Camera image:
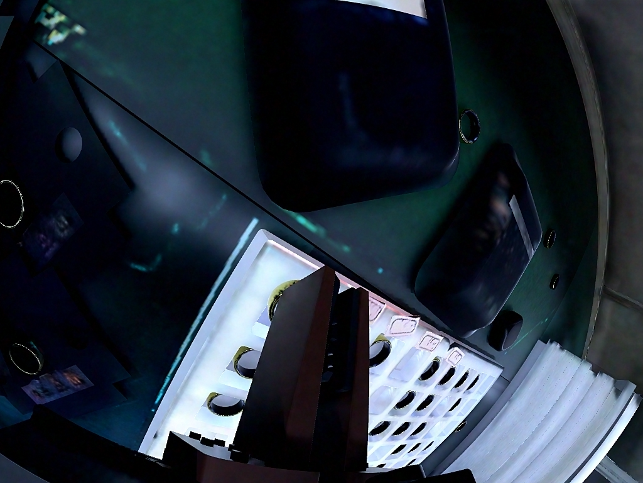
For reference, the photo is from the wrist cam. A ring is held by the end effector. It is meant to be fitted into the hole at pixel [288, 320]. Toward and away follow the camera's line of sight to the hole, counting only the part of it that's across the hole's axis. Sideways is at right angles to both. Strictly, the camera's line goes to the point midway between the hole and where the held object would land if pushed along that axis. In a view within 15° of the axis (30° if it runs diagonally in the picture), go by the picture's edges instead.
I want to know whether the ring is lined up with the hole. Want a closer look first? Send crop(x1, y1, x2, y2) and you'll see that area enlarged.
crop(200, 210, 400, 410)
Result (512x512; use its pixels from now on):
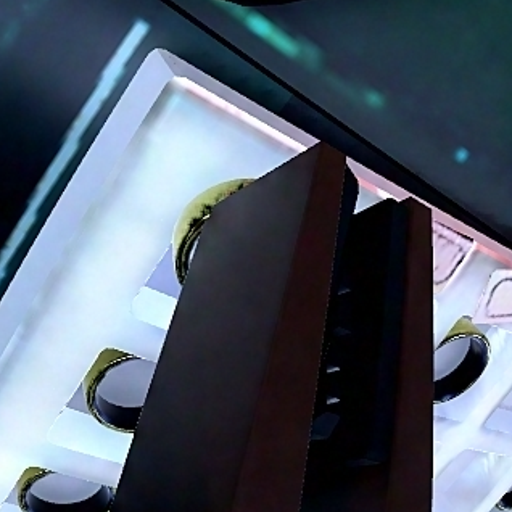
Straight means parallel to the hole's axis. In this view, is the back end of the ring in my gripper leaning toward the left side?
Yes
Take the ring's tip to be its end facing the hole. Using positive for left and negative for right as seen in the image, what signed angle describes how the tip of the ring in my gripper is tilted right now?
-10°
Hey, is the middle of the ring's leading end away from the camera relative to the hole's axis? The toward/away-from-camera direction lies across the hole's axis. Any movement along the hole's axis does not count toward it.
No
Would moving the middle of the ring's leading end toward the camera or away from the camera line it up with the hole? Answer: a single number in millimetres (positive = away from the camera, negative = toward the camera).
13
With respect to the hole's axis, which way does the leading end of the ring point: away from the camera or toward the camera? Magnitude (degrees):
2° toward
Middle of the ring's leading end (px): (242, 237)
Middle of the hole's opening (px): (226, 282)
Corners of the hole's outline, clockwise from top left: (204, 193), (321, 249), (245, 356), (126, 313)
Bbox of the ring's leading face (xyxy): [172, 176, 312, 291]
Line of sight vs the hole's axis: 37°
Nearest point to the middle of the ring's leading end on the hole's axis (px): (240, 309)
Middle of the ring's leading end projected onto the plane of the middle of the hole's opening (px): (227, 211)
